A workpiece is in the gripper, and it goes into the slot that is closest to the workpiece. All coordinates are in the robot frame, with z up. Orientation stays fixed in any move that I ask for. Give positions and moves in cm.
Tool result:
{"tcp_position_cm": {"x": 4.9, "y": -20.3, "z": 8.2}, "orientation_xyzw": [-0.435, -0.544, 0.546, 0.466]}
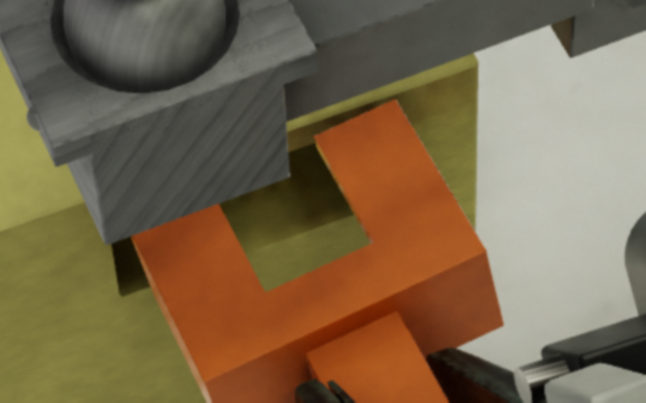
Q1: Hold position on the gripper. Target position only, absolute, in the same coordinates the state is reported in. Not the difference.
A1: {"x": 4.9, "y": -20.3, "z": 8.2}
